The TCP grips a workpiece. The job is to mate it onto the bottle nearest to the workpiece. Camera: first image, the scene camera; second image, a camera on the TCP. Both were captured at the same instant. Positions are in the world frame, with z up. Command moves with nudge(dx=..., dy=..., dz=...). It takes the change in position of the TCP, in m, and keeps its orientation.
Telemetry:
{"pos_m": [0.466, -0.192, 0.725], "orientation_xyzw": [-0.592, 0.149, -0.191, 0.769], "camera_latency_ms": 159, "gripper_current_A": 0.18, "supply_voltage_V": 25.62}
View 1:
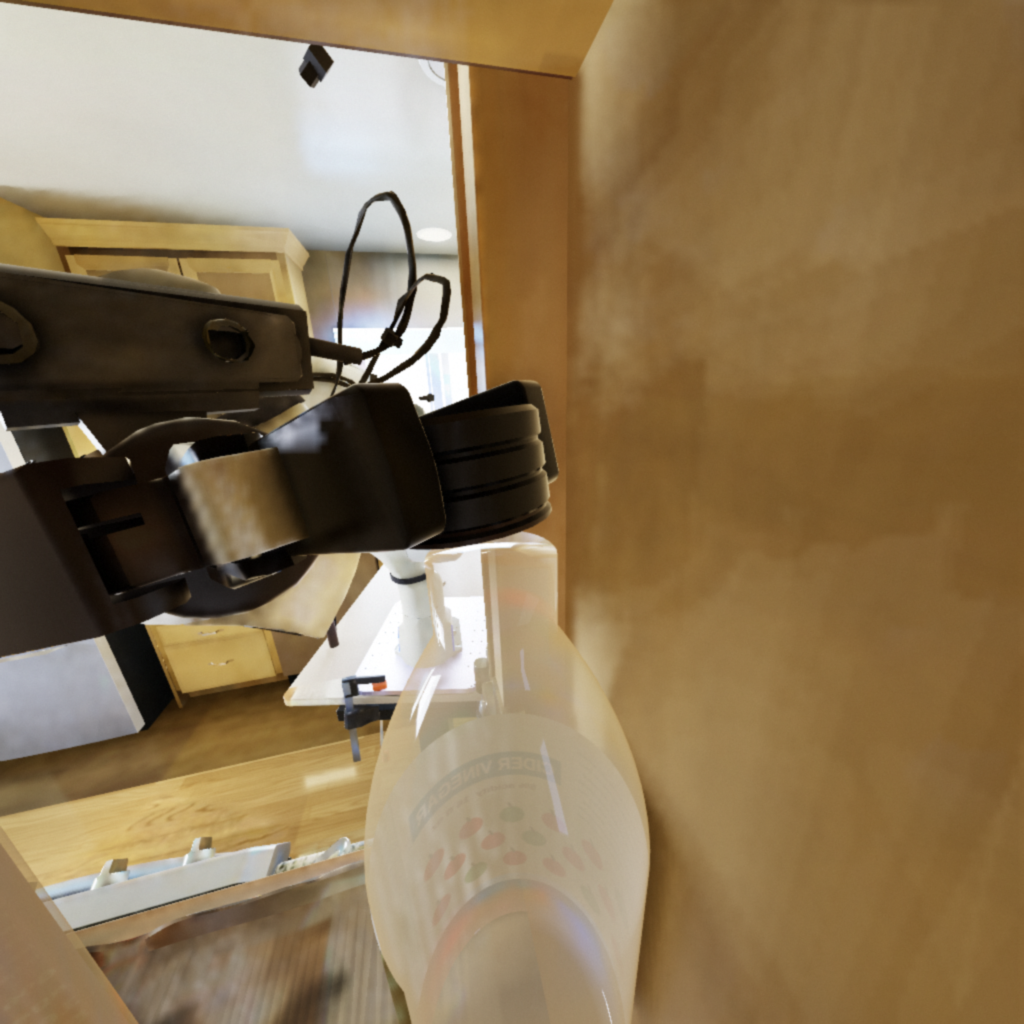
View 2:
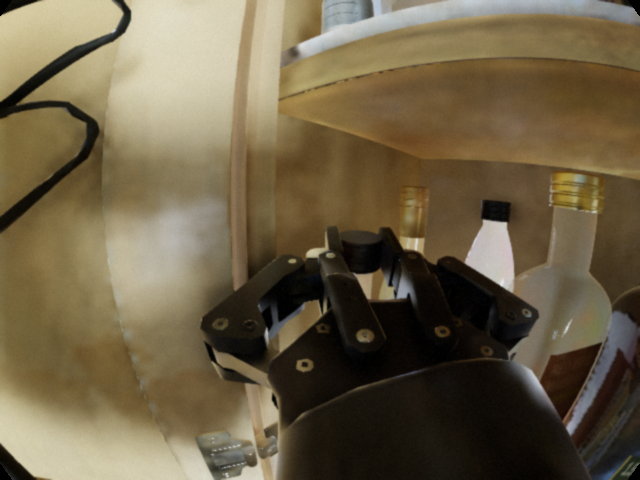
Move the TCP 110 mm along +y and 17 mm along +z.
nudge(dx=0.000, dy=0.110, dz=0.017)
